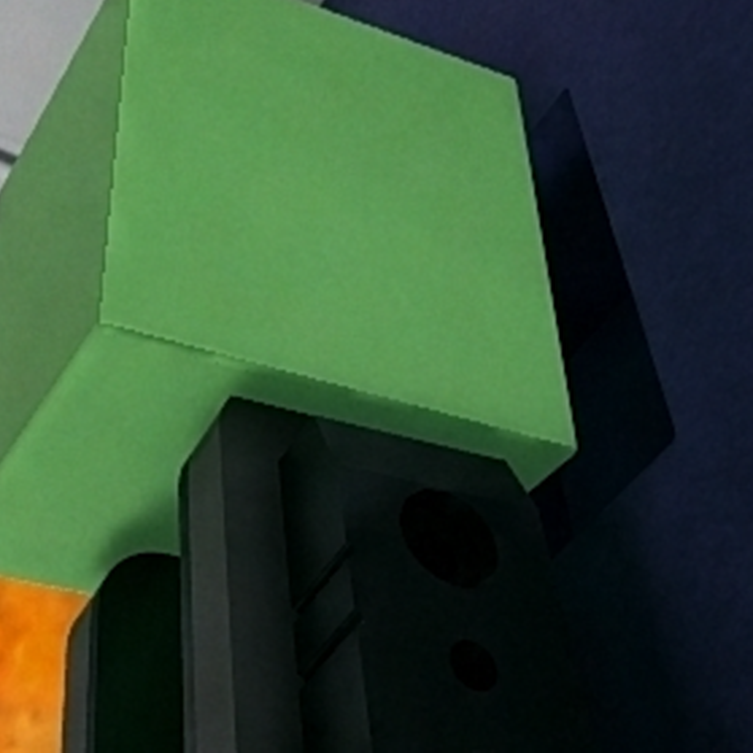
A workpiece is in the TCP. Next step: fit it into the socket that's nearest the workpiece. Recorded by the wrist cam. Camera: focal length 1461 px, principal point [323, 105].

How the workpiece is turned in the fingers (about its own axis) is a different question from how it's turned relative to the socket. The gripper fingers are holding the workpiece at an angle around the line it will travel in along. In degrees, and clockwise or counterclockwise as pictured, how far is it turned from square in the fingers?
6 degrees, clockwise
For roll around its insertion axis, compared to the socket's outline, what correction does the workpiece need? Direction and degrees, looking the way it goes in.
Counterclockwise 7°
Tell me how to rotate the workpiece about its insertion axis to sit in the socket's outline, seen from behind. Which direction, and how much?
Counterclockwise, 7 degrees
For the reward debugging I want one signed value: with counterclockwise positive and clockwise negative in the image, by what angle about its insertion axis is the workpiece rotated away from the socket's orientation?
-7°
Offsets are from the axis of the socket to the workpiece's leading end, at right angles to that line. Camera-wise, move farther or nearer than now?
Nearer
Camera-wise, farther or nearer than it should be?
Farther
